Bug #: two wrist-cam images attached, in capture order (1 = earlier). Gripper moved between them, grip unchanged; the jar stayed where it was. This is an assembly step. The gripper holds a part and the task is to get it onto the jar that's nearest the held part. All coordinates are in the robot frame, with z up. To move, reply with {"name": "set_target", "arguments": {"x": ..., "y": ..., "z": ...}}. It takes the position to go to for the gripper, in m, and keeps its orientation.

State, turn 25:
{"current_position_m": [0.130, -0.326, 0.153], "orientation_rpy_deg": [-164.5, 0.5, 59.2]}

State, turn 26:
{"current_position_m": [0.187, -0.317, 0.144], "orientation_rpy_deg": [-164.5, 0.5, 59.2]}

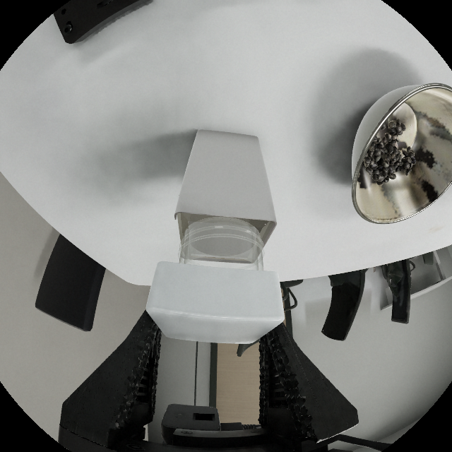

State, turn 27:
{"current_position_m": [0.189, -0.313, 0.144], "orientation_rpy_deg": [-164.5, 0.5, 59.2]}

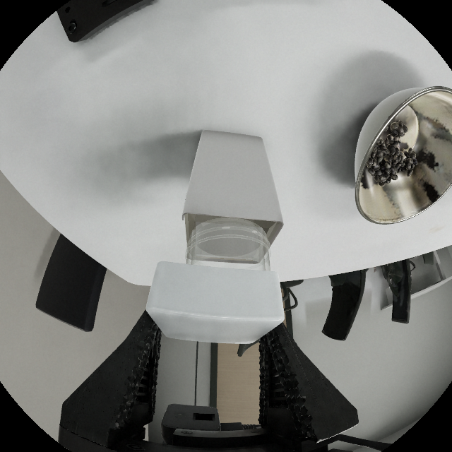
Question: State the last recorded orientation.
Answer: [-164.5, 0.5, 59.2]
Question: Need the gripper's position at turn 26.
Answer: [0.187, -0.317, 0.144]
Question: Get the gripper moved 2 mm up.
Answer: {"name": "set_target", "arguments": {"x": 0.189, "y": -0.313, "z": 0.146}}
